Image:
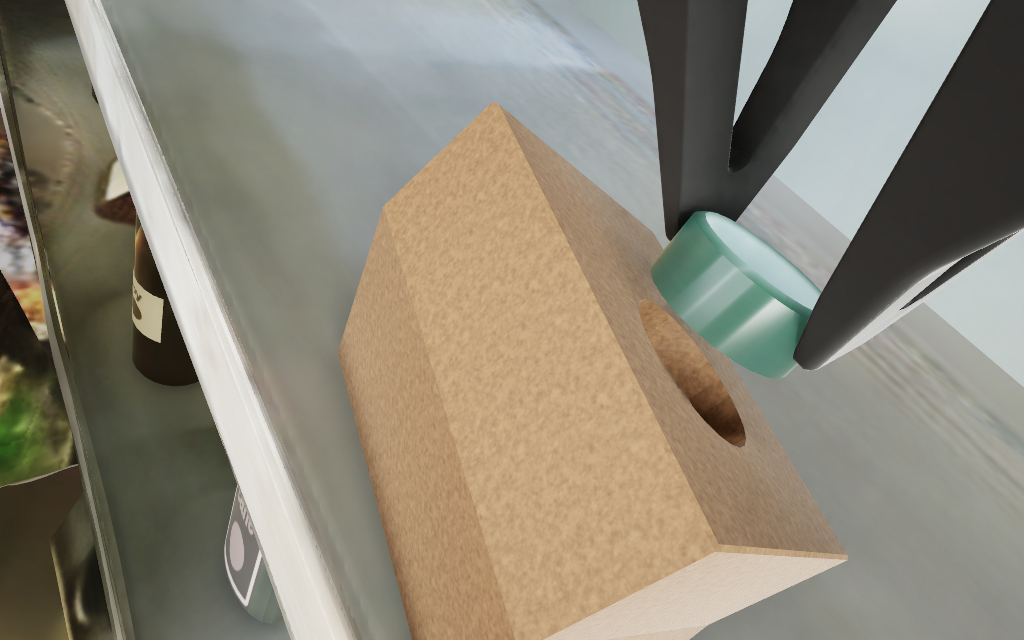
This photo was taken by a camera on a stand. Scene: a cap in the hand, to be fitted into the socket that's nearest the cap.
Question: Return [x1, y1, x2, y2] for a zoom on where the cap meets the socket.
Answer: [490, 140, 870, 520]
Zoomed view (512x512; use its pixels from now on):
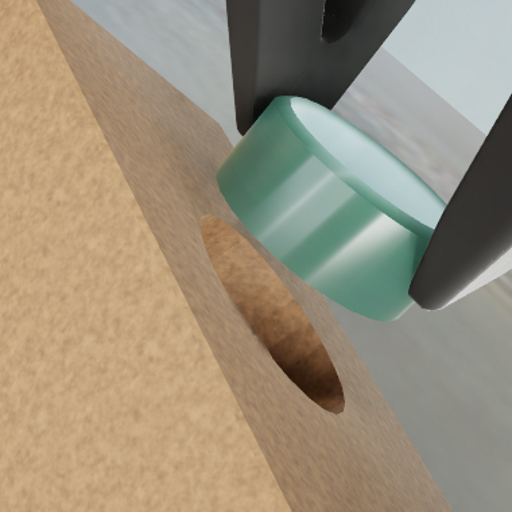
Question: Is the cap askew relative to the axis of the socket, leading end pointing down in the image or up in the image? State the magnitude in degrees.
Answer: down, 13 degrees
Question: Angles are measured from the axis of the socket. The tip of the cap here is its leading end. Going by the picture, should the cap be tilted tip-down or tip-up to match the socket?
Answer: tip-up
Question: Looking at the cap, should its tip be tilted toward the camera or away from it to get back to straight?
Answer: toward
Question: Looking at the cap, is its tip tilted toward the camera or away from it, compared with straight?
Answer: away
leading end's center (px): [308, 238]
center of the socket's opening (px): [273, 309]
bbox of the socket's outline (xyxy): [199, 213, 345, 414]
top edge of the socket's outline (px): [205, 213]
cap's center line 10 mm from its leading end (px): [364, 176]
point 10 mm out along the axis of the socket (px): [341, 266]
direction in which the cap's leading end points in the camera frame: [-0.53, 0.72, 0.45]
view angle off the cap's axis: 74 degrees
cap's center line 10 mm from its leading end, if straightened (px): [379, 190]
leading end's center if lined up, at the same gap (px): [333, 270]
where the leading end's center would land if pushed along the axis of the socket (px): [248, 278]
